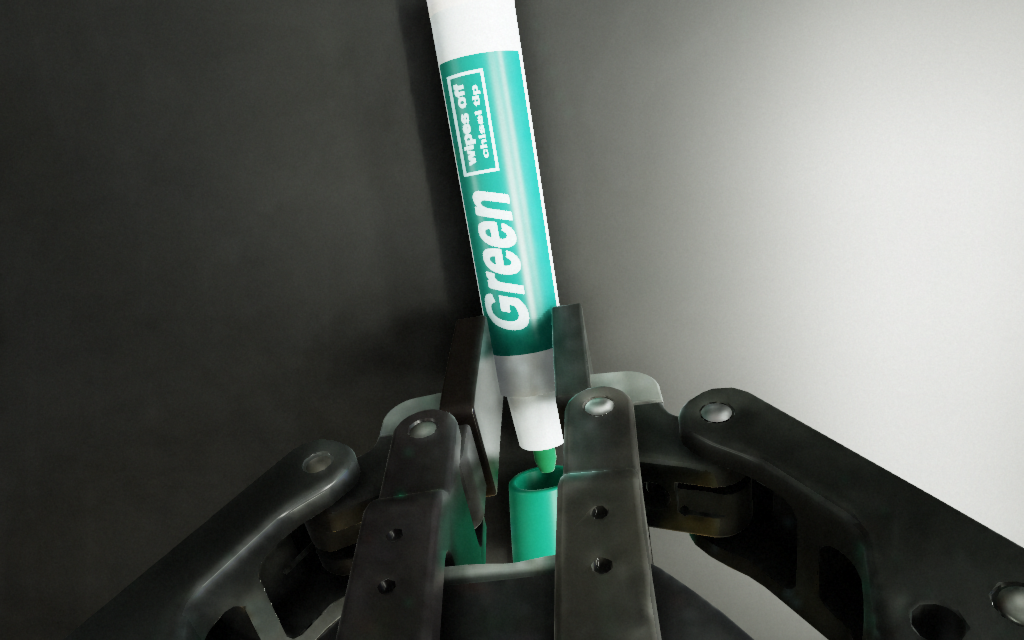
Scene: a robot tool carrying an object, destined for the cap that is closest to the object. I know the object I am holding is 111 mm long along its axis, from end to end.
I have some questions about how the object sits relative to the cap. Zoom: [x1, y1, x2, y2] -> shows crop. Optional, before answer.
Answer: [430, 310, 700, 580]
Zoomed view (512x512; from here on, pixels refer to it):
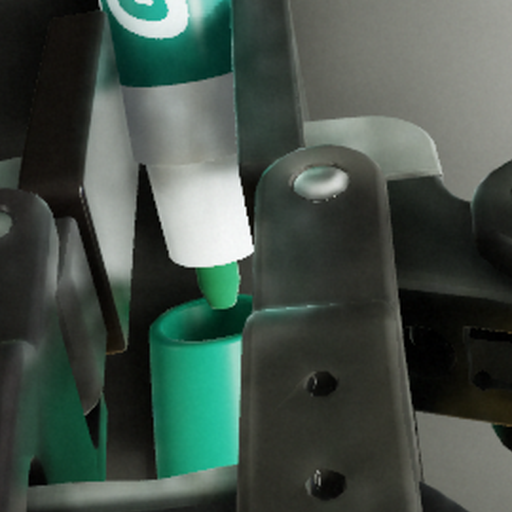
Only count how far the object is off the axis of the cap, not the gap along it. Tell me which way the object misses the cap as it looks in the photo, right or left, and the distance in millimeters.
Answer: Right, 2 millimeters
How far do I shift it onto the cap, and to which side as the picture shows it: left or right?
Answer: 2 mm to the left
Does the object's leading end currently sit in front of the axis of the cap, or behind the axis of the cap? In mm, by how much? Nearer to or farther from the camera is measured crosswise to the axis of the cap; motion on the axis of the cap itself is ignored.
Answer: 2 mm in front
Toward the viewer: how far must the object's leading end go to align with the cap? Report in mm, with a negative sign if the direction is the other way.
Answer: -2
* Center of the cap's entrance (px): [211, 319]
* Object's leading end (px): [223, 305]
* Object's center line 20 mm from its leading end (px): [197, 152]
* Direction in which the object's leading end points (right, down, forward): [0.16, 0.97, 0.16]
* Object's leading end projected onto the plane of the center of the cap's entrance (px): [225, 322]
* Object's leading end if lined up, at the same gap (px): [208, 302]
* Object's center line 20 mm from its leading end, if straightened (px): [197, 152]
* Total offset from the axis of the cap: 2 mm
